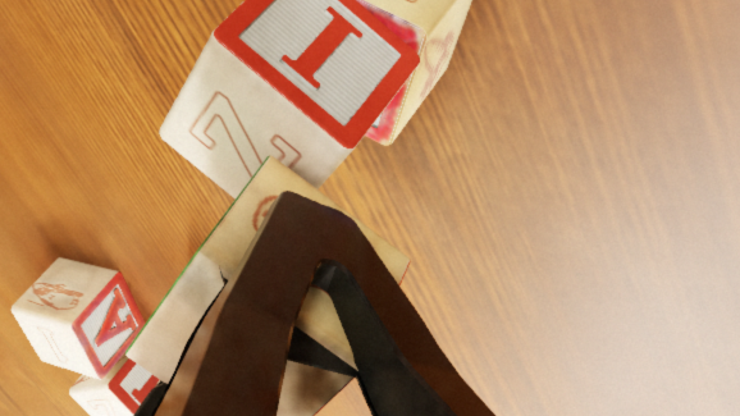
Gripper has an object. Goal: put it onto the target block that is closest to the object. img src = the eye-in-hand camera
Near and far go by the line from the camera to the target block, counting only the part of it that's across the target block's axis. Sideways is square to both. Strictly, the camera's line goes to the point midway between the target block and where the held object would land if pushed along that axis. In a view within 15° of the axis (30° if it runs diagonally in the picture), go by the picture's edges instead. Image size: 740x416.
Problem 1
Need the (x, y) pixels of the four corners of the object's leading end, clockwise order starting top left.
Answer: (272, 149), (414, 255), (324, 347), (197, 255)
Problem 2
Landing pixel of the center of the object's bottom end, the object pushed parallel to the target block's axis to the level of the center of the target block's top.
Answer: (315, 234)
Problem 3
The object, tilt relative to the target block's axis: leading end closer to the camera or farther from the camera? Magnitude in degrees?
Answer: farther, 14 degrees
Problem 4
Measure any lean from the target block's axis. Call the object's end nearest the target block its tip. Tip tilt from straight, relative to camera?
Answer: 14° away from the camera.
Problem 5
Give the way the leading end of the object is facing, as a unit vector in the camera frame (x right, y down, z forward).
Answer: [0.33, -0.59, 0.74]
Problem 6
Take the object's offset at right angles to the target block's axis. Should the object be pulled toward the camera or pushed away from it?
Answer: pulled
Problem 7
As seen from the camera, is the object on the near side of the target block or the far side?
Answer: far
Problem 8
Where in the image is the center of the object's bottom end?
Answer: (300, 255)
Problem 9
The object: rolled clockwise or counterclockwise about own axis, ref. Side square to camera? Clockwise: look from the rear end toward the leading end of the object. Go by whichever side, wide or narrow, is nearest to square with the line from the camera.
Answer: clockwise
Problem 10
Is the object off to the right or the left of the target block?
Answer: It's off to the right.
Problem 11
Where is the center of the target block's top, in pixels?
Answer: (246, 143)
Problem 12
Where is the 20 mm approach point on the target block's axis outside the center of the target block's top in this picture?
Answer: (183, 214)
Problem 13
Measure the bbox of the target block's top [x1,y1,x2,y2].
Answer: [154, 33, 351, 235]
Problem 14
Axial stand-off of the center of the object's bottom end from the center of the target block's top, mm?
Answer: 6 mm
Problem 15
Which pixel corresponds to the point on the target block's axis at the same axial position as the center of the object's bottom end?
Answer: (228, 163)
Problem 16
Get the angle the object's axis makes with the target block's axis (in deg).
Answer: 14 degrees
